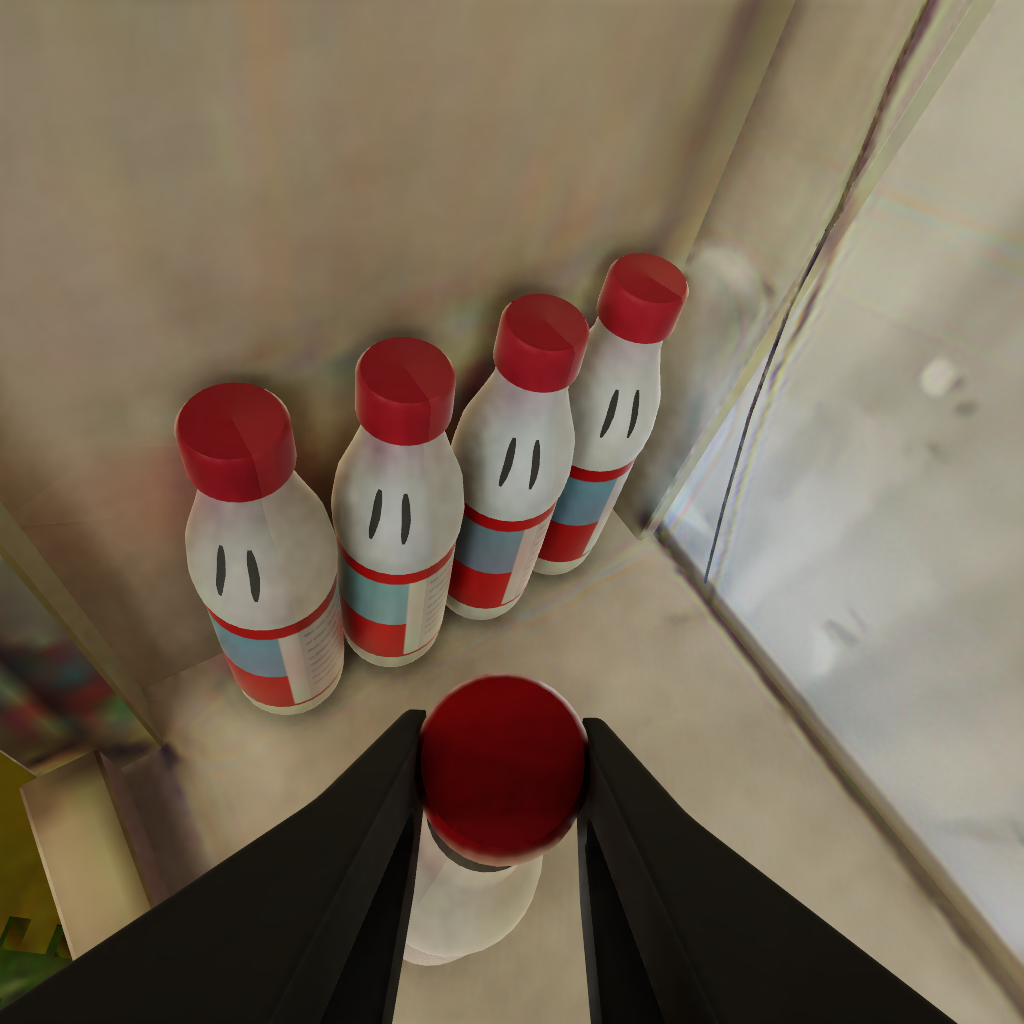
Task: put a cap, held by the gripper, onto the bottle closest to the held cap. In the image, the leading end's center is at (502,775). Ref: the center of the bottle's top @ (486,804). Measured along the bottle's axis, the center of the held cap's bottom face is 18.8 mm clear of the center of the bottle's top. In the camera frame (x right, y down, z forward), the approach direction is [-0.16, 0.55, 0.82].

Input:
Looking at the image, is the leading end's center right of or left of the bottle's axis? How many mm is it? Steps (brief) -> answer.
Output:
Leading end at (502,775), bottle at (486,804)
Gap along the axis ≈ 18.8 mm
Pushed straight on, it lands at (485,802)
Its miss has a component of 1.0 px left
Scale that way ≈ 5.7 px/mm
Offset = 1.0 / 5.7 = 0.2 mm
Answer: left, 0.2 mm
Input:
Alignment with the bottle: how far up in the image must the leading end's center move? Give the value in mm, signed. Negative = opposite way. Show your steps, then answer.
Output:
Leading end at (502,775), bottle at (486,804)
Gap along the axis ≈ 18.8 mm
Pushed straight on, it lands at (485,802)
Its miss has a component of 2.9 px up in the image
Scale that way ≈ 6.07 px/mm
Offset = 2.9 / 6.07 = 0.5 mm
Answer: -0.5
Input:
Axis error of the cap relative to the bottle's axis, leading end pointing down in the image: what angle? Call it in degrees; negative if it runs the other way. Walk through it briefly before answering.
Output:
Leading end at (502,775)
10 mm back along its center line: (502,763)
If it were straight, that would be at (512,758)
The difference has a component of 5.8 px down in the image
At about 7.25 px/mm, that's 5.8 / 7.25 = 0.8 mm
Its back end leans asin(0.8 / 10) = 5° that way, so its leading end points up in the image
Answer: -5
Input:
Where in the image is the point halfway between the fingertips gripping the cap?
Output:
(502,745)
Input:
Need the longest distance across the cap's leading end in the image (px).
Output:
173 px
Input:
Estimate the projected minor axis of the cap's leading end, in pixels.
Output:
164 px
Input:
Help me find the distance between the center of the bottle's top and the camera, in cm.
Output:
13.6 cm
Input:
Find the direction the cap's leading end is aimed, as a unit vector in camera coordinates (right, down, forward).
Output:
[-0.02, 0.48, 0.87]
